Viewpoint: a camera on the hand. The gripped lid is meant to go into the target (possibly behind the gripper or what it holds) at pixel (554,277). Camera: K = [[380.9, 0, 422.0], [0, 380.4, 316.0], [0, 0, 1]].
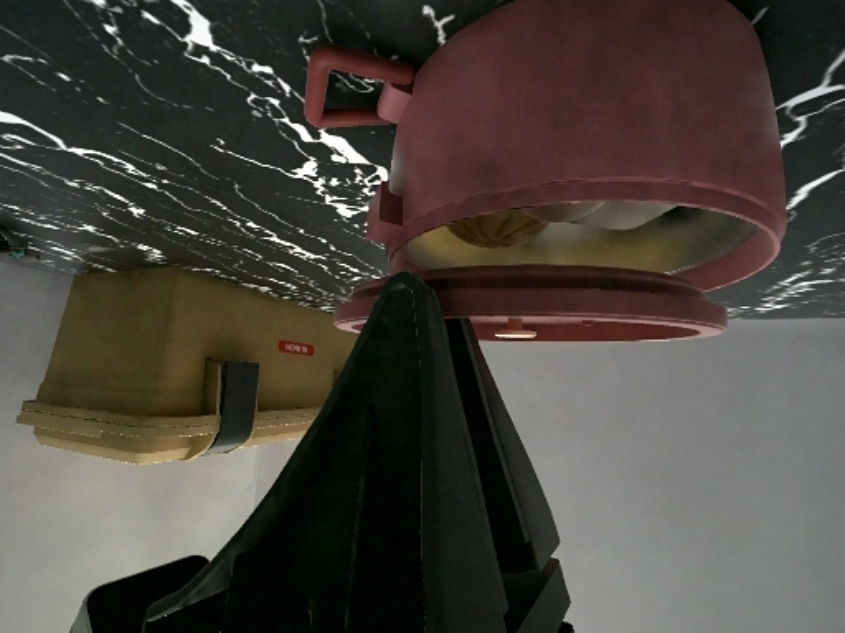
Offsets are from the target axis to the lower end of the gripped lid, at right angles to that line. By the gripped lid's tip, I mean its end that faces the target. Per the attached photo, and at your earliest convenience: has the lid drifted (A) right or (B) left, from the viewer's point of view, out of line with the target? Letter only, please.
B
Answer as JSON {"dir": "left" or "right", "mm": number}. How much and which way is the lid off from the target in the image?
{"dir": "left", "mm": 18.4}
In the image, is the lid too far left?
Yes
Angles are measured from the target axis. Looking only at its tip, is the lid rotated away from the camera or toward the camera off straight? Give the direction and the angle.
Toward the camera, 4°
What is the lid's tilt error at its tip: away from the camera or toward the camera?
The tip is off by 4° toward the camera.
